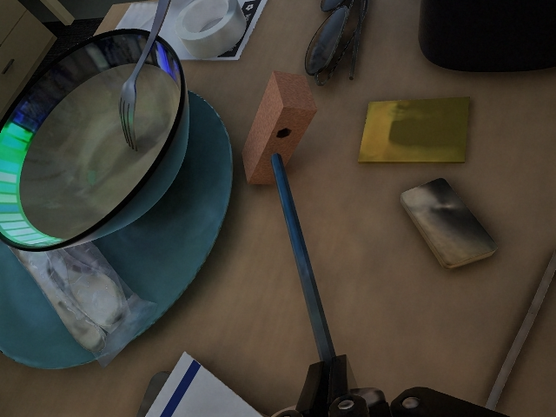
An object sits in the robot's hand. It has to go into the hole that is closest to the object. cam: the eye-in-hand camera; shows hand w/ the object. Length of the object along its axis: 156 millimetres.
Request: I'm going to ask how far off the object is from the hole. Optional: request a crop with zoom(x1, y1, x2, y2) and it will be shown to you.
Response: zoom(200, 90, 300, 190)
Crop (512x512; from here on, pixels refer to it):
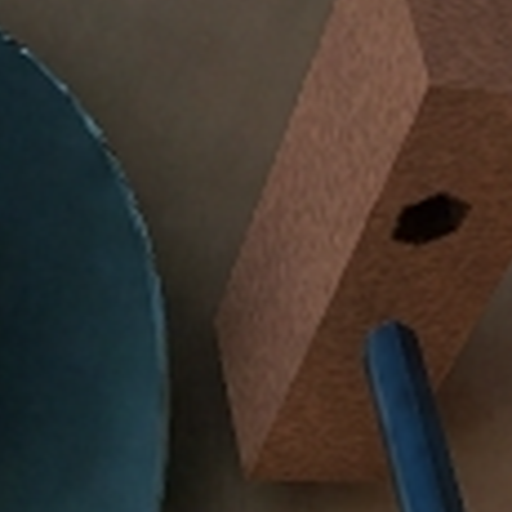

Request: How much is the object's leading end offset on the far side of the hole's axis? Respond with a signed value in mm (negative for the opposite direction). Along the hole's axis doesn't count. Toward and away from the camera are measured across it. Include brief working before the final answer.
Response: Leading end at (386, 337), hole at (429, 219)
Gap along the axis ≈ 9.1 mm
Pushed straight in, it lands at (372, 282)
Its miss has a component of 45.3 px farther from the camera
Scale that way ≈ 5.04 px/mm
Offset = 45.3 / 5.04 = 9.0 mm
Answer: 9.0

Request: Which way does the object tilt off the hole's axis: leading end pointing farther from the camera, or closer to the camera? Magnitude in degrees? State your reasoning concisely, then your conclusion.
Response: If it were straight, the object would be seen about 53° from end-on
It's seen about 48° from end-on
Its tail end leans 53 - 48 = 5° closer to the camera, so its leading end points farther from the camera
Answer: 5° farther

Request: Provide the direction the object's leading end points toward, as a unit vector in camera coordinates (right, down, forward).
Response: [-0.19, -0.82, 0.55]

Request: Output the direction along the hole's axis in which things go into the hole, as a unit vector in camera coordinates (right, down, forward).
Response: [-0.20, -0.86, 0.47]

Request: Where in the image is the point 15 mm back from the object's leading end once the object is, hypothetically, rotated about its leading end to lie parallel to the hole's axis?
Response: (411, 433)
